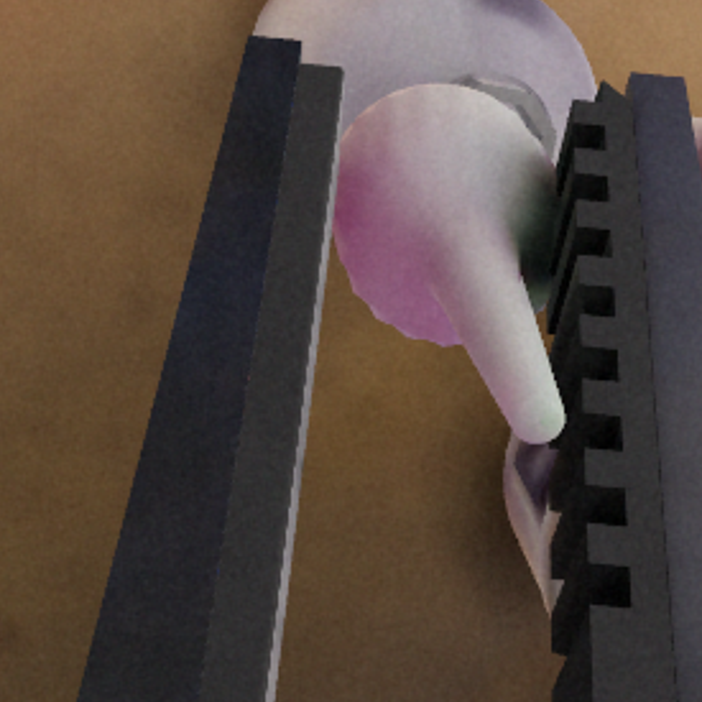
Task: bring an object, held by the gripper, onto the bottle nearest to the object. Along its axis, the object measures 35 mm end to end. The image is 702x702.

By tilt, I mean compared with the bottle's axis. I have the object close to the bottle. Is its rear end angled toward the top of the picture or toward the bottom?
Bottom

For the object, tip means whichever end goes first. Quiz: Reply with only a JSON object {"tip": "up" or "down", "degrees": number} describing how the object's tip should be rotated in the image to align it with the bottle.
{"tip": "down", "degrees": 9}

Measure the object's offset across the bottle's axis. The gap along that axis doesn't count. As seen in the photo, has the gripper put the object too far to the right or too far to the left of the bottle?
It has put it too far to the left.

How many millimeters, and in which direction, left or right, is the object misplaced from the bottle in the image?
10.0 mm, left

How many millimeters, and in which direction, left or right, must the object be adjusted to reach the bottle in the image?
10.0 mm, right

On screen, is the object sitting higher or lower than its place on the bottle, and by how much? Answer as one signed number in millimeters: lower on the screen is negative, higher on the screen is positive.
+1.8 mm
